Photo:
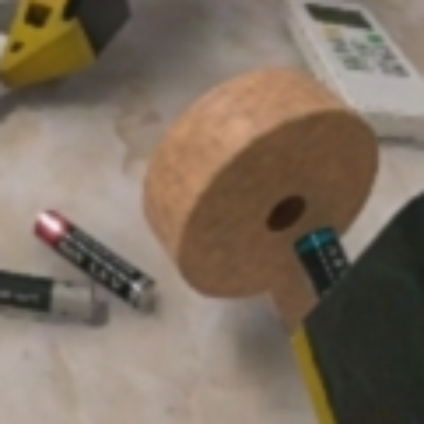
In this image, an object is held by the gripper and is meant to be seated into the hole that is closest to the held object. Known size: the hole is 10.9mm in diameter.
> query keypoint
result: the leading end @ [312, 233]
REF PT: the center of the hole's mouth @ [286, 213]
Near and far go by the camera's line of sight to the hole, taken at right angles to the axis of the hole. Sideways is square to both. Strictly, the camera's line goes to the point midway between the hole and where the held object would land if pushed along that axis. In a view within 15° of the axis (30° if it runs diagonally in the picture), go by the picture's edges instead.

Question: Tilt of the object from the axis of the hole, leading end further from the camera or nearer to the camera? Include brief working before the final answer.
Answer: If it were straight, the object would be seen about 60° from end-on
It's seen about 79° from end-on
Its tail end leans 79 - 60 = 19° further from the camera, so its leading end points nearer to the camera
So: Nearer

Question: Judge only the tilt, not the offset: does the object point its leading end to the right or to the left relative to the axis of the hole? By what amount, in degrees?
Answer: Right, 17°
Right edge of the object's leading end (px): [332, 224]
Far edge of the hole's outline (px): [295, 223]
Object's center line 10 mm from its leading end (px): [330, 274]
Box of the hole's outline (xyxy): [266, 194, 306, 231]
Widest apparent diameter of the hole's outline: 47 px
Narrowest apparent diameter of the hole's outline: 26 px
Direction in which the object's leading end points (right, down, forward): [-0.41, -0.87, 0.26]
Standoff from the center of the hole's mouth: 7.0 mm
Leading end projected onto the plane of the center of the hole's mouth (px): [294, 214]
